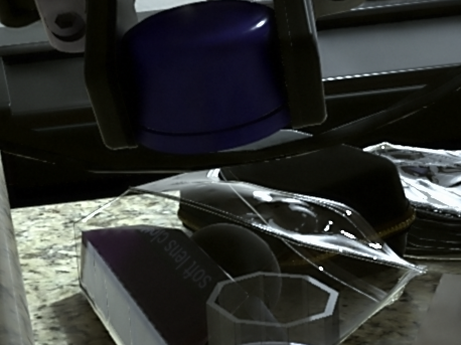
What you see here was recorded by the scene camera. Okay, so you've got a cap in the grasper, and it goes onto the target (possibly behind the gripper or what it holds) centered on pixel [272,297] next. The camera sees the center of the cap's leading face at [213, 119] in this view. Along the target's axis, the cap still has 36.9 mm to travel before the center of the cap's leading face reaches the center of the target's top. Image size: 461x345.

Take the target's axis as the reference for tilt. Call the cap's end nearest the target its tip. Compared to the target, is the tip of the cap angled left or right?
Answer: Right.
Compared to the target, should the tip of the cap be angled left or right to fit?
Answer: Left.
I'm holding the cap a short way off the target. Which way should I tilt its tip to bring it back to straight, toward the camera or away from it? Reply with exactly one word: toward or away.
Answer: toward
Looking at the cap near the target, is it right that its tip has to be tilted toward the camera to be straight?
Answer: Yes
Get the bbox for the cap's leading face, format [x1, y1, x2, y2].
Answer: [134, 88, 296, 154]
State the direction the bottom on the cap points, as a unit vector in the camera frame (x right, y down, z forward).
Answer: [0.23, 0.92, 0.33]
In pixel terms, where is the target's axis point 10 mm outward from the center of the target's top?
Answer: [270, 250]
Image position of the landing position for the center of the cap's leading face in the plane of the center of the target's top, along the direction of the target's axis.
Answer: [223, 296]
